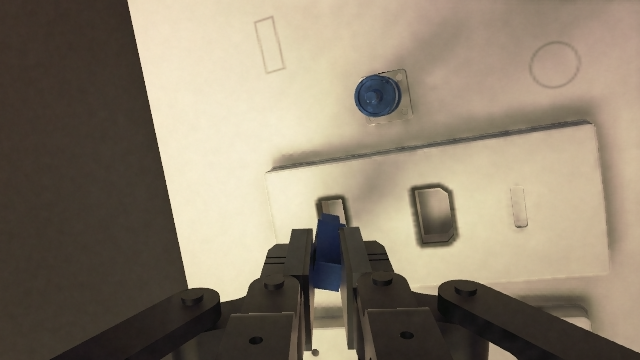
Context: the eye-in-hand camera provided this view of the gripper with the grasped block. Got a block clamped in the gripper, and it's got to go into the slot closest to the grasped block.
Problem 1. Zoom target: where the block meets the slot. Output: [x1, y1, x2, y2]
[240, 180, 370, 310]
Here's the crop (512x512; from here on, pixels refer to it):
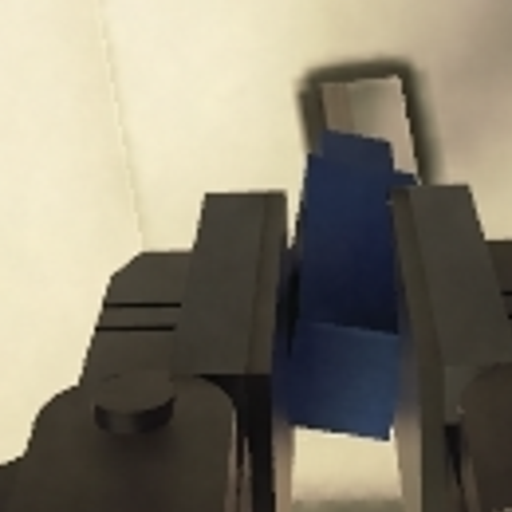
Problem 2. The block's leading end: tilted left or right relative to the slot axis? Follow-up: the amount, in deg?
15.5 degrees left
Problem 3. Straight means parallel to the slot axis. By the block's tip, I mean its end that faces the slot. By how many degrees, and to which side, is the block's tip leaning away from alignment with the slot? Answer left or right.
15.5 degrees, left
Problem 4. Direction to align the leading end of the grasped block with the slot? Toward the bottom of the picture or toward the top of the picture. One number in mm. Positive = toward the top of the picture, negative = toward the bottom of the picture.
0.3
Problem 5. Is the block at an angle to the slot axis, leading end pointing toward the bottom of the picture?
No
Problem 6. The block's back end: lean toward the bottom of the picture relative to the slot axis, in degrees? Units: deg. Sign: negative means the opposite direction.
11.1
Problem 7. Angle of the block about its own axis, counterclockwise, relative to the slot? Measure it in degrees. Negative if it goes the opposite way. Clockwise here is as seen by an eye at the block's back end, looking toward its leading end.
-20.3
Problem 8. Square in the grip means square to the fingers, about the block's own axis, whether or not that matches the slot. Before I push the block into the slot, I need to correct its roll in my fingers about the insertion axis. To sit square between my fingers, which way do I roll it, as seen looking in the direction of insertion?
Counterclockwise
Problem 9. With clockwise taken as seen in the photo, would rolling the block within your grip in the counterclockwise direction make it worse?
No
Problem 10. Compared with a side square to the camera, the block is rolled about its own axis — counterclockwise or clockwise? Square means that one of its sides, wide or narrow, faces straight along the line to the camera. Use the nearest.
Clockwise
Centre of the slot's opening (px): (375, 182)
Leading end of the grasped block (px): (340, 222)
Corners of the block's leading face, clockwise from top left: (321, 128), (392, 138), (358, 313), (289, 303)
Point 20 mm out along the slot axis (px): (320, 240)
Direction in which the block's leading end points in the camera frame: [0.00, -0.35, 0.94]
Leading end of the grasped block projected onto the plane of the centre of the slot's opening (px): (375, 185)
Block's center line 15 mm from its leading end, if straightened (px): (293, 272)
